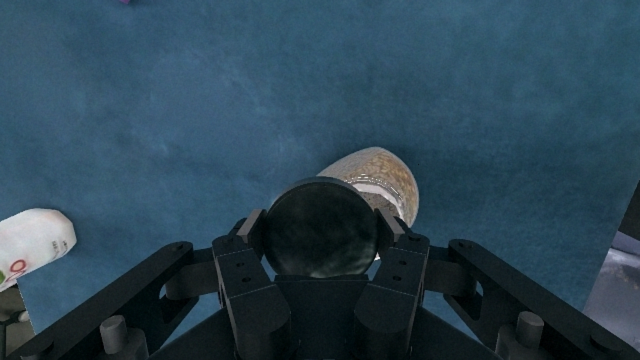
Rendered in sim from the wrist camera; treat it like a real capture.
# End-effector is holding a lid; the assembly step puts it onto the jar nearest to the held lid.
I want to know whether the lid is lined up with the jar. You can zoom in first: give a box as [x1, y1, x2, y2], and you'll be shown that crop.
[190, 80, 460, 350]
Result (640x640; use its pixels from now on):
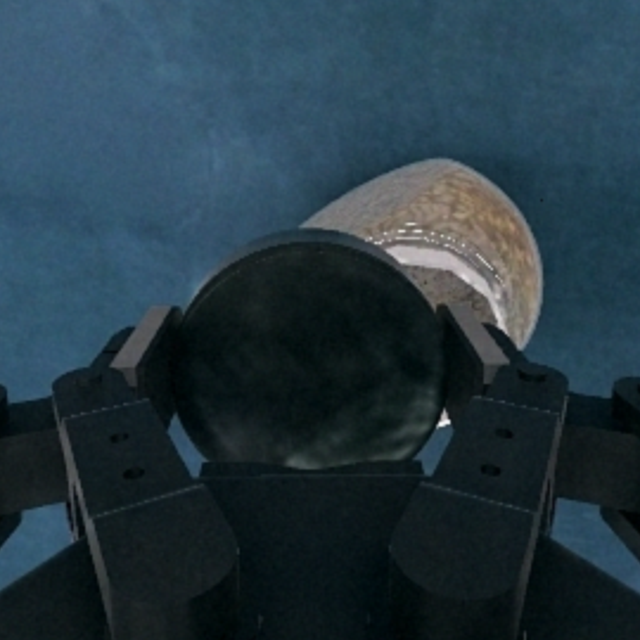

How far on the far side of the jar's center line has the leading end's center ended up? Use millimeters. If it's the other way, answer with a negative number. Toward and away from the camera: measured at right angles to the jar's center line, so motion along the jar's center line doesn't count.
-13.7
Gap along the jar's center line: 30.0 mm

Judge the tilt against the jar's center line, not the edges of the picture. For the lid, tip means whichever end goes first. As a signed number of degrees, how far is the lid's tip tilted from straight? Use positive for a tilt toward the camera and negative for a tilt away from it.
-4°

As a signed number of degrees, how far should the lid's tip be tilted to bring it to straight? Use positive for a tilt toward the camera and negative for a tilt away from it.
+4°
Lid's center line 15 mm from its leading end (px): (309, 380)
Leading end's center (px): (309, 352)

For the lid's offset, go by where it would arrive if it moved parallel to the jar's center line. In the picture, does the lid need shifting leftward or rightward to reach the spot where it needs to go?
It needs shifting rightward.

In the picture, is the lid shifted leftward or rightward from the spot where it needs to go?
It's shifted leftward.
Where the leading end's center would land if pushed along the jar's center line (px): (318, 304)

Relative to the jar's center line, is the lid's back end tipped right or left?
Right

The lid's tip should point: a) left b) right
b
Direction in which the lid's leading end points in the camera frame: [-0.01, -0.23, 0.97]
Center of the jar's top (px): (410, 349)
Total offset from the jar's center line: 30.2 mm
